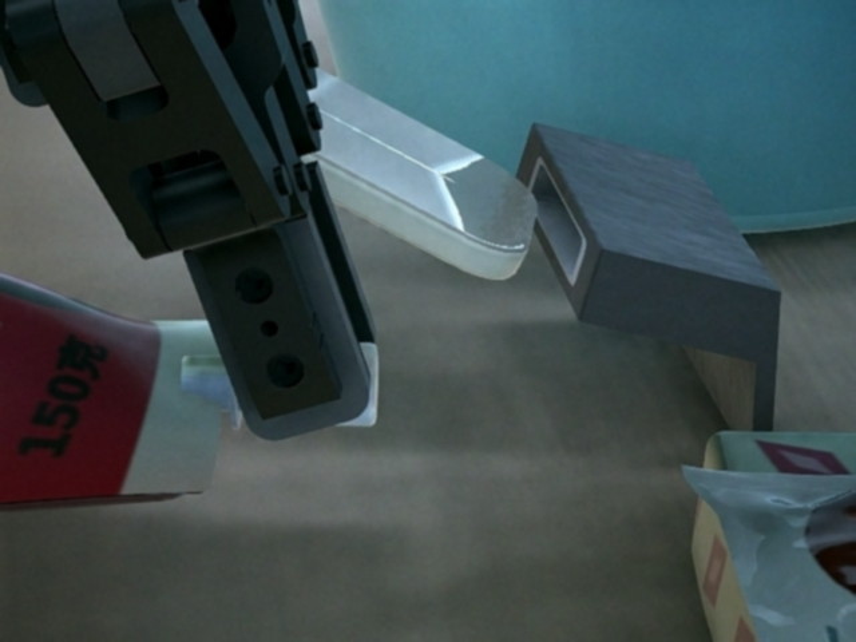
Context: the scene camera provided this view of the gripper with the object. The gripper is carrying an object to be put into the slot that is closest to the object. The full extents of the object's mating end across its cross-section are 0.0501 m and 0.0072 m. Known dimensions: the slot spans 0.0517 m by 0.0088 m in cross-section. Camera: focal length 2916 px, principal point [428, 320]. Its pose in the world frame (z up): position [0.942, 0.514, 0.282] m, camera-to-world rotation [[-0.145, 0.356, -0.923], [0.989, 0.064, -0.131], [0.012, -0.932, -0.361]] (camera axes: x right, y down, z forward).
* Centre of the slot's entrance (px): [555, 218]
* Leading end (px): [527, 239]
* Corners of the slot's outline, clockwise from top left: [541, 161], [583, 240], [570, 280], [529, 198]
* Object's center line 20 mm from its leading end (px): [442, 194]
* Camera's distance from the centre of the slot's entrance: 61.4 cm
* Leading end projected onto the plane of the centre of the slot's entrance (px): [562, 248]

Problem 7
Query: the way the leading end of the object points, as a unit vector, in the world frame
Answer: [-0.03, 0.89, -0.45]

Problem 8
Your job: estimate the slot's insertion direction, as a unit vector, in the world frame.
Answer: [-0.26, 0.93, -0.27]

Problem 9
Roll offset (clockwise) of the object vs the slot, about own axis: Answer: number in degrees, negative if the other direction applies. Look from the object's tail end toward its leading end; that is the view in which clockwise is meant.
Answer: 5.5

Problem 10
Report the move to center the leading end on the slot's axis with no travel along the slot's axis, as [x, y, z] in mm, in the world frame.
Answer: [-12.0, -2.7, 2.3]

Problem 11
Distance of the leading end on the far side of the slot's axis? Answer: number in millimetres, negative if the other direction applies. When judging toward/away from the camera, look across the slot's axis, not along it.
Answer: -11.1

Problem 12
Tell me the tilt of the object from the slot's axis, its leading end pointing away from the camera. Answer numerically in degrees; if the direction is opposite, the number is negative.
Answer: -8.8

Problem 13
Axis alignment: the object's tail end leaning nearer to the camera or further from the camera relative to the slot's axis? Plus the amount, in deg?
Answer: 8.8° further

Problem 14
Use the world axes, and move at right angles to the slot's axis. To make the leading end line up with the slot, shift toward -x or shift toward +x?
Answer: -x
